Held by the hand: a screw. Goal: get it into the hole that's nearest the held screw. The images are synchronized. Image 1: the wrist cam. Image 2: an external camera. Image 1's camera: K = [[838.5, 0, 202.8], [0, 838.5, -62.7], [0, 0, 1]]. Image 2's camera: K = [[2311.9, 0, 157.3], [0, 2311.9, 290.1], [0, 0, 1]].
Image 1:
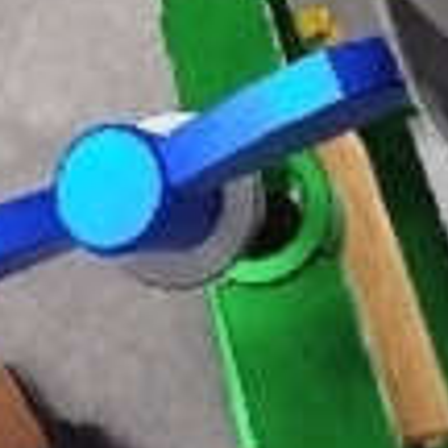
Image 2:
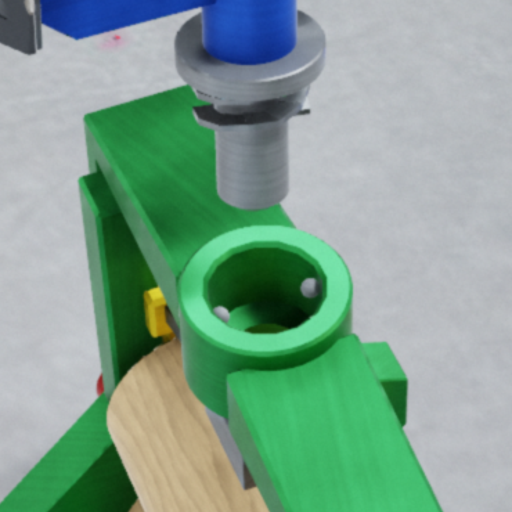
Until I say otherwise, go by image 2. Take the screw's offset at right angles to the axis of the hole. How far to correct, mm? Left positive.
-1.4 mm
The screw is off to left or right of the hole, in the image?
Left
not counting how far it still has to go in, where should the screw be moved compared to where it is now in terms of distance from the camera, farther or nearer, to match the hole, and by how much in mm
nearer, 4.6 mm
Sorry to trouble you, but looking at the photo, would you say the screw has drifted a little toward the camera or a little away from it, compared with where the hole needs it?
away
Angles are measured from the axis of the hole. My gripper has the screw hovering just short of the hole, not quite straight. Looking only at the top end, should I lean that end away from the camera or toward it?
Toward the camera.
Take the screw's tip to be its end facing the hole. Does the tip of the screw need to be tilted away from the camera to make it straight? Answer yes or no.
yes
